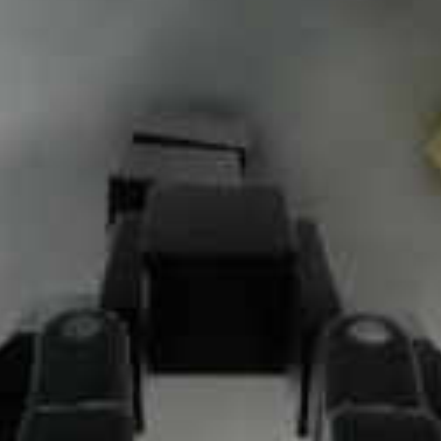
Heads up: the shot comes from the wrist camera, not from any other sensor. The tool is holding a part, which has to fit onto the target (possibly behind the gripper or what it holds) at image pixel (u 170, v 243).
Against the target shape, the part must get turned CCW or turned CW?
CW

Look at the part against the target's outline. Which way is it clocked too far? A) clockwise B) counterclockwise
B

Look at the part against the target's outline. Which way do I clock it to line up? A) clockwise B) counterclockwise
A

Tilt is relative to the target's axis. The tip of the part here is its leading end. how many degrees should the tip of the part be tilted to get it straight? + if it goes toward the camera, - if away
-7°

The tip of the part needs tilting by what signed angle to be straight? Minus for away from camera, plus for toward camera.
-7°

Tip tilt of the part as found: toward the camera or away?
As found, the tip is tilted 7° toward the camera.

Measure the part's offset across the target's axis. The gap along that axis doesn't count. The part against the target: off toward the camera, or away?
toward the camera

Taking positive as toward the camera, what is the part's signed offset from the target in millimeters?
+2.6 mm

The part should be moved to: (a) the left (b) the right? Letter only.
a

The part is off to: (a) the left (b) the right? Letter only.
b

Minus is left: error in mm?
8.9 mm
